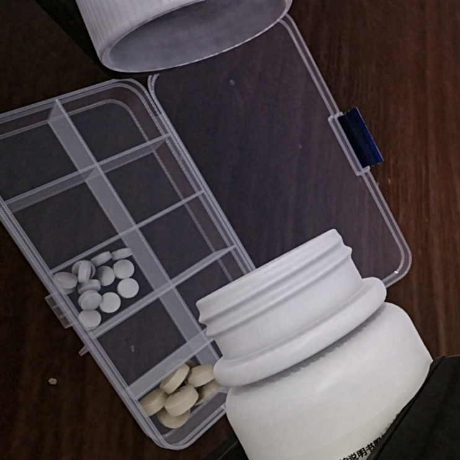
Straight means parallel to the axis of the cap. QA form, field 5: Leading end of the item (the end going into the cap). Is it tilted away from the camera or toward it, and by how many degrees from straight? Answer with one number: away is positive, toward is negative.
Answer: 11.3°
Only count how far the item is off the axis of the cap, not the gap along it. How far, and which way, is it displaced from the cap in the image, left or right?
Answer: 2.7 mm left
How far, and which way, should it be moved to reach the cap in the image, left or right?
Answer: 2.7 mm right
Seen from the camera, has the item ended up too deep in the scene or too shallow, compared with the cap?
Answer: Too shallow
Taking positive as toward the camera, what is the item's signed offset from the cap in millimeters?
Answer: +1.7 mm
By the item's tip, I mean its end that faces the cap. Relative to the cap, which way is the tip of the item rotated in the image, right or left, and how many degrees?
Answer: Left, 7.4 degrees
